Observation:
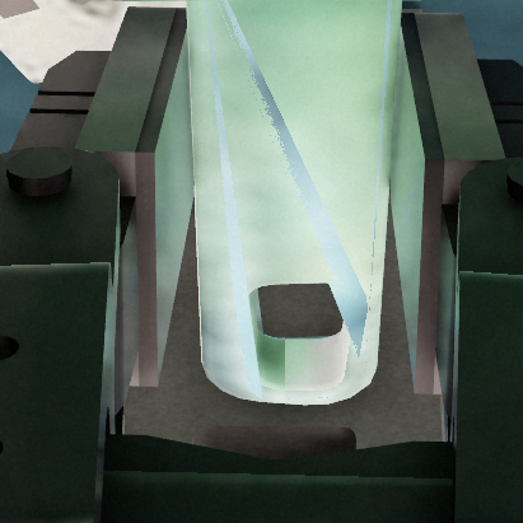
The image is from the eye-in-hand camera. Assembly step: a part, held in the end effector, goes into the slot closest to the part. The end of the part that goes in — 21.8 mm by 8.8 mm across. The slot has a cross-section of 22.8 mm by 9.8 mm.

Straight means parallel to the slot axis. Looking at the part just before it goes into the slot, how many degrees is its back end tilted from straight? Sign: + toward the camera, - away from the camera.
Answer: -3°
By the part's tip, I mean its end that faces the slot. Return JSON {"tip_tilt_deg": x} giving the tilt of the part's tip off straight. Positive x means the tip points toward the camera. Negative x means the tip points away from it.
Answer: {"tip_tilt_deg": 3}
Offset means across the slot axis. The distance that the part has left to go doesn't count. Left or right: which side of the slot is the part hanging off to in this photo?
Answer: right
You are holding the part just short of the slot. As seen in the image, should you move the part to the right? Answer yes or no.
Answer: No
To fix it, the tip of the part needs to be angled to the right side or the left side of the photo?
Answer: It needs to be angled to the right side.
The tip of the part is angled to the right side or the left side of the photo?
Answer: It is angled to the left side.
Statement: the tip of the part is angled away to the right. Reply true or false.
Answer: false
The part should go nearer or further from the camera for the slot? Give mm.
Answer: Nearer, 1 mm.
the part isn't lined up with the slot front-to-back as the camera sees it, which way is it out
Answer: back, away from the camera
